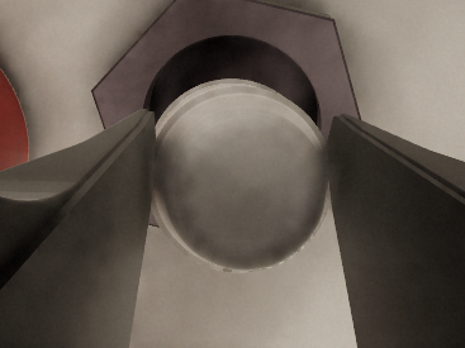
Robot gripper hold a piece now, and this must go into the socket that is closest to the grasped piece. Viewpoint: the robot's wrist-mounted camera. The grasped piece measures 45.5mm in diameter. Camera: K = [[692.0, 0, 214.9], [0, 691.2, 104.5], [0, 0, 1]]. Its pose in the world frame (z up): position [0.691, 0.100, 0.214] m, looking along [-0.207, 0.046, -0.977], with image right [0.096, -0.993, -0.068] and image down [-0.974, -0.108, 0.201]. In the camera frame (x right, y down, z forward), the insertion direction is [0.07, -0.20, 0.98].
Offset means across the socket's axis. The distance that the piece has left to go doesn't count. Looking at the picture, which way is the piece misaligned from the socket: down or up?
Down
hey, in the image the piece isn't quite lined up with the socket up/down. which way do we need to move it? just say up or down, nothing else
up
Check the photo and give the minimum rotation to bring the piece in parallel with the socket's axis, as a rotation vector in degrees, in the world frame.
[-3, -13, 0]
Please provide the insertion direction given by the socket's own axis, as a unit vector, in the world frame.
[0.00, 0.00, -1.00]
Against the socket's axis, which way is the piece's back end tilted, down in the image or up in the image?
up
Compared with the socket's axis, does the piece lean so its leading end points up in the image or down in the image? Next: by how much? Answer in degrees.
down, 12.6°
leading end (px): (231, 163)
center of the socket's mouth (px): (230, 125)
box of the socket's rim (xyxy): [142, 35, 321, 210]
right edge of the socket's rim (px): (321, 126)
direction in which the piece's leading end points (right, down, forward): [-0.01, 0.02, 1.00]
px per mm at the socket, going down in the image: 3.5
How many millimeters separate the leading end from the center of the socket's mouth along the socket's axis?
Can't tell exactly when looking along the axis: probably 0 to 21 mm. A look from the side would help.
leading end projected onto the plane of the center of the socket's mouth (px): (232, 153)
